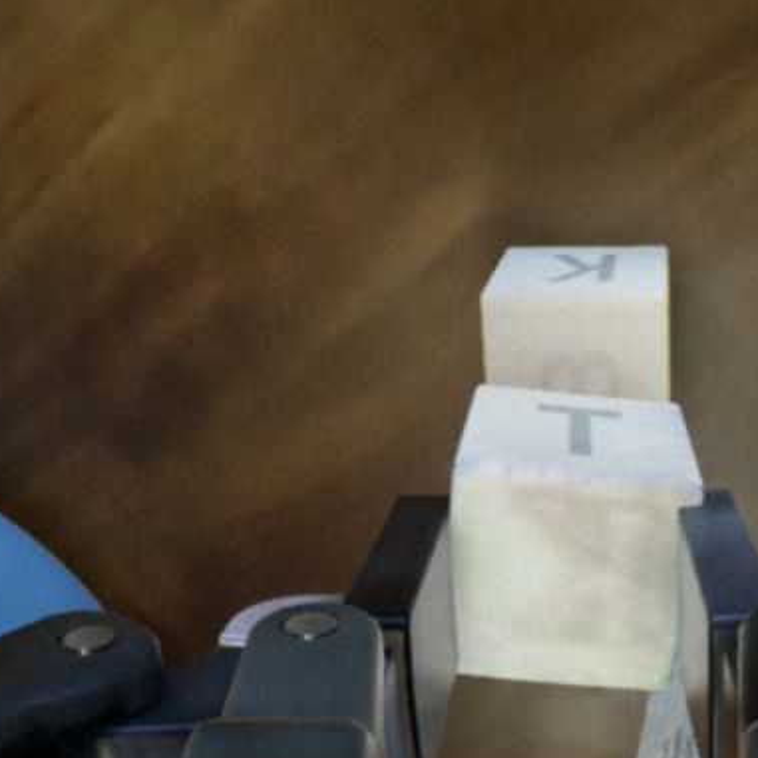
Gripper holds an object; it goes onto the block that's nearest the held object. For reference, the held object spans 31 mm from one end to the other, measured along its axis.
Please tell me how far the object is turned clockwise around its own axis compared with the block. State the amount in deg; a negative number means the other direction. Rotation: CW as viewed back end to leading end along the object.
8
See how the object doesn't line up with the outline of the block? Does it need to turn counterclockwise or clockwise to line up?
counterclockwise
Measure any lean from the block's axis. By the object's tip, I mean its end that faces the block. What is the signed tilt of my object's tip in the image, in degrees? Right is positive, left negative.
-4°
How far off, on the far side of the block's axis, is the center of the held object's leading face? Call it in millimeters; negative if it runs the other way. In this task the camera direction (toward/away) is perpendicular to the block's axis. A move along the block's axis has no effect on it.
11
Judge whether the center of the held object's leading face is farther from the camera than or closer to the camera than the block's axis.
Farther
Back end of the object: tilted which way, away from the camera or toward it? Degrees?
Toward the camera, 6°
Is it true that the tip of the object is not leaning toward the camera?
Yes
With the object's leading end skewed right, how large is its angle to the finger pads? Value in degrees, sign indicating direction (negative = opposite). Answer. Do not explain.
0
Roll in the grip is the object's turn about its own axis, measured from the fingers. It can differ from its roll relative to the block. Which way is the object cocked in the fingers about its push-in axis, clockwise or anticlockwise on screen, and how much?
clockwise, 8°
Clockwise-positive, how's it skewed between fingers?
+8°
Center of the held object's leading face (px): (567, 486)
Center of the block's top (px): (576, 381)
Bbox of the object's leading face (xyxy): [460, 381, 680, 581]
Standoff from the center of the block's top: 15 mm
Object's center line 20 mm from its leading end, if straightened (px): (554, 556)
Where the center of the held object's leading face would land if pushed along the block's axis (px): (575, 443)
